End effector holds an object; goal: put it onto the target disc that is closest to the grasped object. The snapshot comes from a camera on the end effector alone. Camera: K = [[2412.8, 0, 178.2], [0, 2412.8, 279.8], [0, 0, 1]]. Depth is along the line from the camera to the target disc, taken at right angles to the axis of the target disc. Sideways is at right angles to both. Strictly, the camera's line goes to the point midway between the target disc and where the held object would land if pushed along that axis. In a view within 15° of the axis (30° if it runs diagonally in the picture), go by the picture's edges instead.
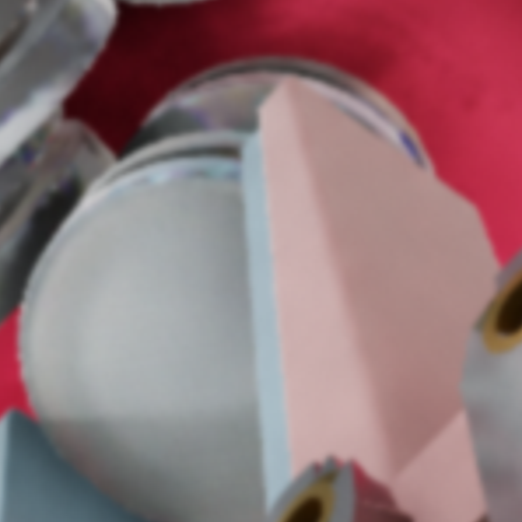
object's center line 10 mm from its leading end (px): (213, 347)
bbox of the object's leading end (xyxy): [52, 130, 415, 474]
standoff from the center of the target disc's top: 18.4 mm
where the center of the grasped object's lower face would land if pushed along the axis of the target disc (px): (261, 248)
